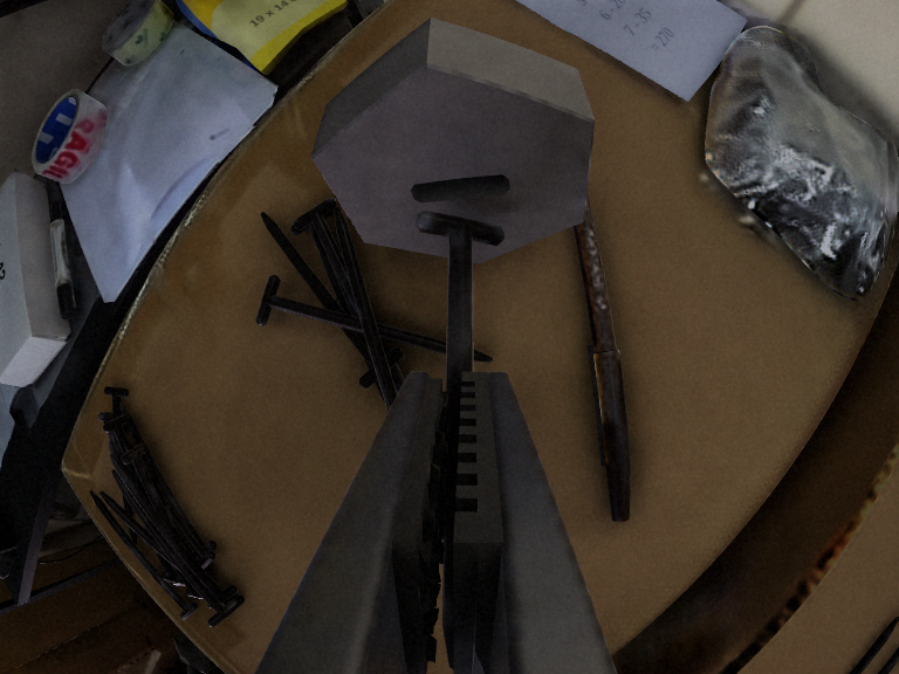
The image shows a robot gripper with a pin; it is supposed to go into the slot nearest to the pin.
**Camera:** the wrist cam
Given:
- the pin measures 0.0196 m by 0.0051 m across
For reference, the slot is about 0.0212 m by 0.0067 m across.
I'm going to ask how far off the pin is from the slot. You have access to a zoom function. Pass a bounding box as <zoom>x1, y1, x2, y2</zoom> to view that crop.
<zoom>300, 90, 680, 470</zoom>
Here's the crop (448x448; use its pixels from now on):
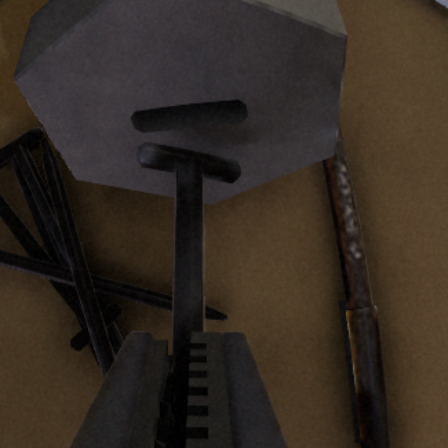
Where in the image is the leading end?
(189, 152)
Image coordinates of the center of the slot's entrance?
(188, 116)
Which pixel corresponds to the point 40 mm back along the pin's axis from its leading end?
(187, 369)
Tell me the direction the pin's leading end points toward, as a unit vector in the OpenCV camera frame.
[0.02, -0.94, 0.35]
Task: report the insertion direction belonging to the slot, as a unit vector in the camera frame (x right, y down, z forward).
[0.01, -0.93, 0.37]
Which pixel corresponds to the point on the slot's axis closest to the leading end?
(189, 136)
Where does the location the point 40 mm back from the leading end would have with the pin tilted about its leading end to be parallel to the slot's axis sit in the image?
(190, 367)
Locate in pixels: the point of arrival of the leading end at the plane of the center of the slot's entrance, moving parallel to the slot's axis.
(189, 132)
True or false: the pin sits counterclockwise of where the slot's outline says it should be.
False.
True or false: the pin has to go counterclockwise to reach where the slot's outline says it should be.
True.
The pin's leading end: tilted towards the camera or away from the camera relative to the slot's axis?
towards
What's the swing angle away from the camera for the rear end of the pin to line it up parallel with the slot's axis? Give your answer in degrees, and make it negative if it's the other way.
-2
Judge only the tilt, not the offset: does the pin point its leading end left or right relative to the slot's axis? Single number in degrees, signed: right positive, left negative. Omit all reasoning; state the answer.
0
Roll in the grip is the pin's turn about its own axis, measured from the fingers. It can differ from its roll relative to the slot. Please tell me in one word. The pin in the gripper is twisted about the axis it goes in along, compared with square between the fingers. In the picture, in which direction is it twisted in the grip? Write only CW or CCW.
CW
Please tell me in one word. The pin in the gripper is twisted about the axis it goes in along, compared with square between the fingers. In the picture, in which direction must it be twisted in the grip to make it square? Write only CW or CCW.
CCW
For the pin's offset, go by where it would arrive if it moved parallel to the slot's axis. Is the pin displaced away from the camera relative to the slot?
Yes
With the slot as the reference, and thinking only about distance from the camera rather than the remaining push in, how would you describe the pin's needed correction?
Closer to the camera
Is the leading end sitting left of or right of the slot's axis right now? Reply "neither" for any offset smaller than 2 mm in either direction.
neither
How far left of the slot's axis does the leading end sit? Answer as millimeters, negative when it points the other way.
-0.1
